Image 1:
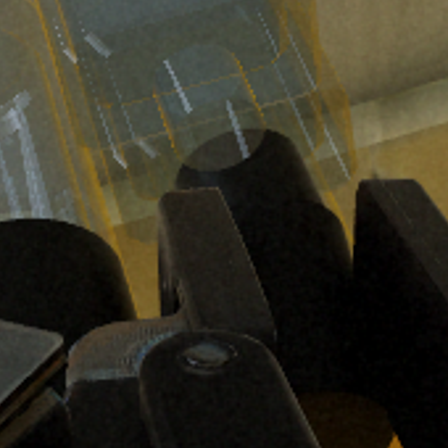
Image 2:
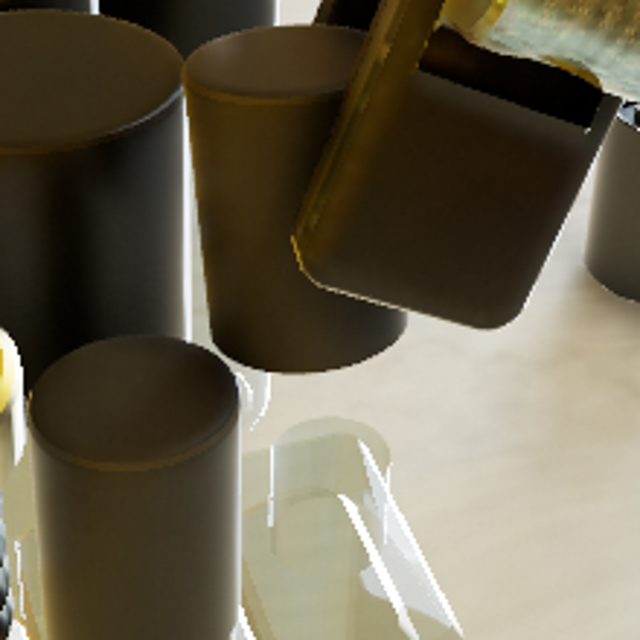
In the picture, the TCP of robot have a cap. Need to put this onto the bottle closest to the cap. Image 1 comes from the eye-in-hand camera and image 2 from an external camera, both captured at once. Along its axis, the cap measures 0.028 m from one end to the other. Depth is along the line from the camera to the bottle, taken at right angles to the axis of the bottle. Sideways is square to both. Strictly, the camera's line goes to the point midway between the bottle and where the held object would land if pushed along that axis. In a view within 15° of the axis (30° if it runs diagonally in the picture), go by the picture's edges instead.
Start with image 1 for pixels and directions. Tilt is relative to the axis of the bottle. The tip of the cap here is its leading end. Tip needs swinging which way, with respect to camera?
Away from the camera.

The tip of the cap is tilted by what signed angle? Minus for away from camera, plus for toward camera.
+2°

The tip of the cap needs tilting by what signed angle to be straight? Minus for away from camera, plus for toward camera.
-2°

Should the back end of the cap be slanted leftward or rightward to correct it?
It should be slanted rightward.

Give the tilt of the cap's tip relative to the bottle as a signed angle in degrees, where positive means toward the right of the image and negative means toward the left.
+8°

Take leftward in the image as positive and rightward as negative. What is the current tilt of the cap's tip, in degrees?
-8°

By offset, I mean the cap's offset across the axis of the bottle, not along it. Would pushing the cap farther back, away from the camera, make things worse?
Yes
